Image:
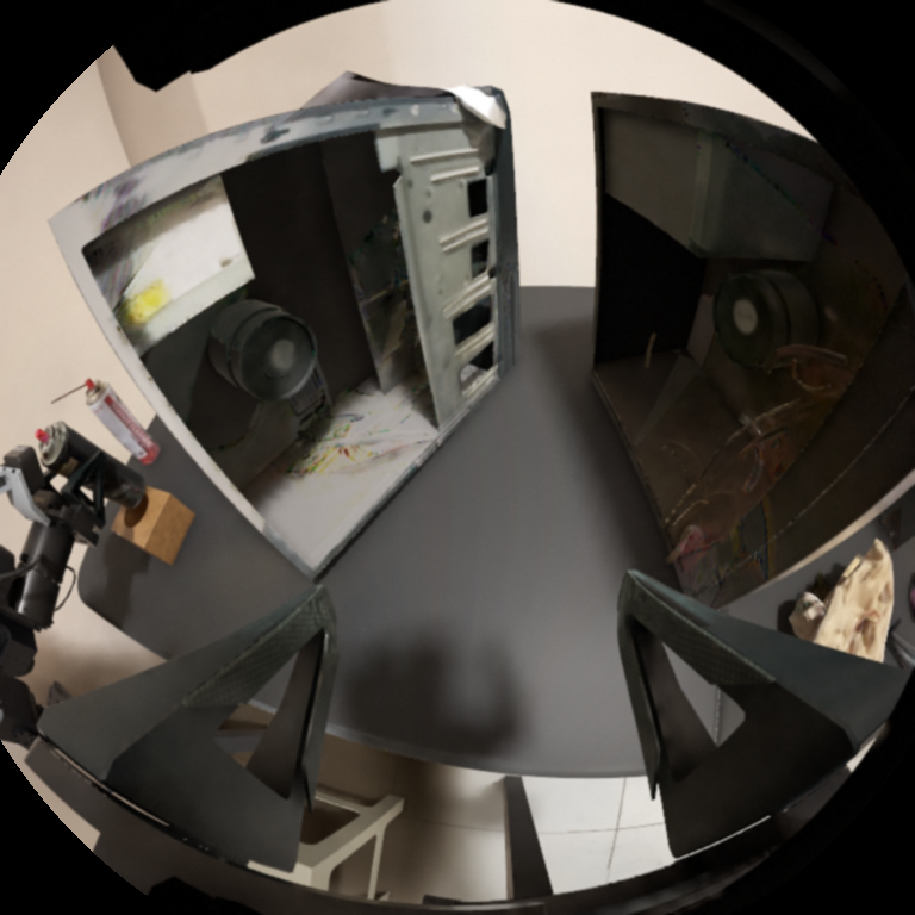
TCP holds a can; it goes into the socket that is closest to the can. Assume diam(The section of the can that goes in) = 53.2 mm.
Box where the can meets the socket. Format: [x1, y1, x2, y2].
[20, 370, 200, 550]
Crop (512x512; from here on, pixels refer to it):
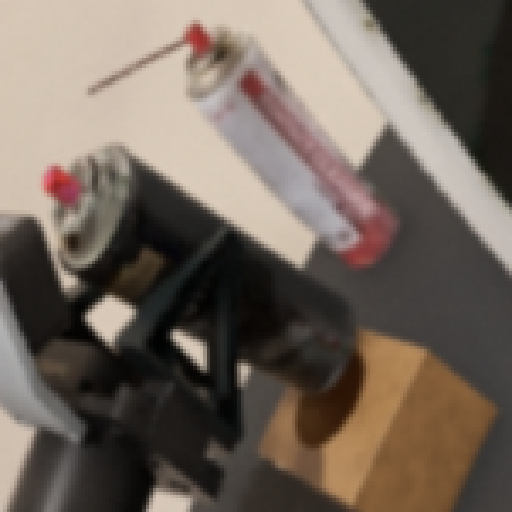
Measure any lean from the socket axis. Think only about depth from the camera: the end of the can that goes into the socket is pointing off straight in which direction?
Away from the camera
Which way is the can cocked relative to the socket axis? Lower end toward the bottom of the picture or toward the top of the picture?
up
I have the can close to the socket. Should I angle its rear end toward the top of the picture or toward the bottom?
Top
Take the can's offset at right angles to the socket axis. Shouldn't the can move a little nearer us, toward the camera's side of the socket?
Yes
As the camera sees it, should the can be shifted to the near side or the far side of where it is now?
the near side
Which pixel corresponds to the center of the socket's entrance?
[329, 396]
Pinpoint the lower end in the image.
[318, 342]
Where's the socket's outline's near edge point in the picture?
[351, 415]
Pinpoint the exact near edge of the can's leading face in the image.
[349, 363]
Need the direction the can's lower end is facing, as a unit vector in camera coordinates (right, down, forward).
[-0.13, 0.37, 0.92]
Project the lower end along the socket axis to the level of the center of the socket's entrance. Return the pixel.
[332, 352]
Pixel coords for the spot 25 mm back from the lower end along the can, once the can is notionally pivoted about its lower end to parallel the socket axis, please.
[285, 313]
